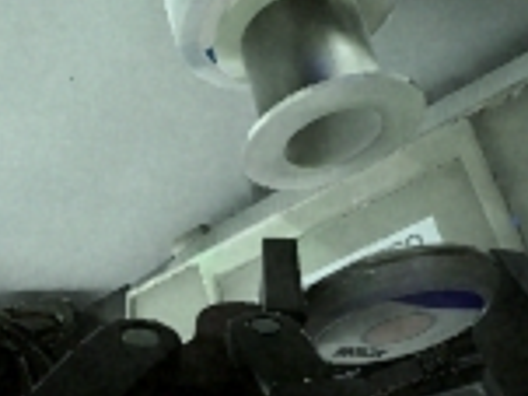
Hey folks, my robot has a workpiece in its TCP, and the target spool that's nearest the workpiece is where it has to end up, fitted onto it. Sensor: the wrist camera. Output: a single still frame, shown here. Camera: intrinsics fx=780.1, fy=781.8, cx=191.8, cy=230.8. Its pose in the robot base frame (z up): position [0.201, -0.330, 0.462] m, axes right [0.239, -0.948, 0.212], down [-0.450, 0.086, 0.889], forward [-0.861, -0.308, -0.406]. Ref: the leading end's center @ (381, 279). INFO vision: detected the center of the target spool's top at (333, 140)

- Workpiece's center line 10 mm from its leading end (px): (396, 323)
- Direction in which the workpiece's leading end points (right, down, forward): [-0.18, -0.85, 0.49]
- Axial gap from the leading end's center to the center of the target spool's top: 34 mm
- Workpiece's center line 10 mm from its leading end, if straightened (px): (397, 324)
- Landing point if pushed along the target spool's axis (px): (334, 140)

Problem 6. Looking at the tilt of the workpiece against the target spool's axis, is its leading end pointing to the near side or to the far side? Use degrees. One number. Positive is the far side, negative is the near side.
6

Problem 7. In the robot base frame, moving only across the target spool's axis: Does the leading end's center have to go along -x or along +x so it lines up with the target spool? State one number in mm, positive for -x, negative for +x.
0

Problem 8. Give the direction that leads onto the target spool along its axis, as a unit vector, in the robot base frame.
[0.00, 0.00, -1.00]

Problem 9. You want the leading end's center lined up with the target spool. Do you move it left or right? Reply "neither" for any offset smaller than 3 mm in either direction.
neither

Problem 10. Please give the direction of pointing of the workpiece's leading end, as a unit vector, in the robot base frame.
[-0.08, -0.06, -1.00]

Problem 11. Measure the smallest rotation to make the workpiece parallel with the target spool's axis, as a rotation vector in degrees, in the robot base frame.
[3, -4, 0]
